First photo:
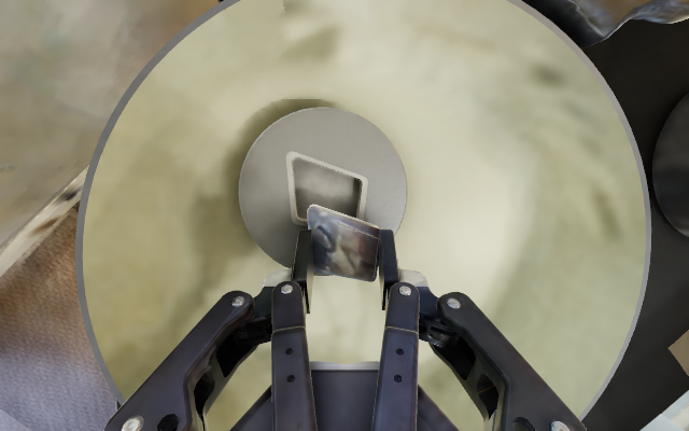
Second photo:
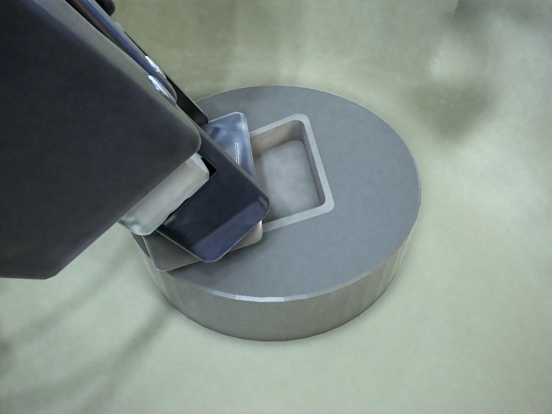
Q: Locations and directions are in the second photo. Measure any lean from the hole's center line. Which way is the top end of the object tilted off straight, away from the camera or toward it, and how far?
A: Away from the camera, 3 degrees
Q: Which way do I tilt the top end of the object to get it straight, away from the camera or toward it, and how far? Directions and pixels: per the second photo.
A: Toward the camera, 3 degrees
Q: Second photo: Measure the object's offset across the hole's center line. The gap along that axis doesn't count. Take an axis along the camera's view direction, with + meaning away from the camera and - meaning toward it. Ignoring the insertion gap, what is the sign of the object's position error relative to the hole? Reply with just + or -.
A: -
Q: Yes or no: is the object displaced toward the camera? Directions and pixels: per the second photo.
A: Yes
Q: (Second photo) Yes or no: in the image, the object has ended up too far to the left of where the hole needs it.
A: Yes
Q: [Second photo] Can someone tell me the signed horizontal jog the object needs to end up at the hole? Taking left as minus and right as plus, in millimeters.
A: +20.9 mm
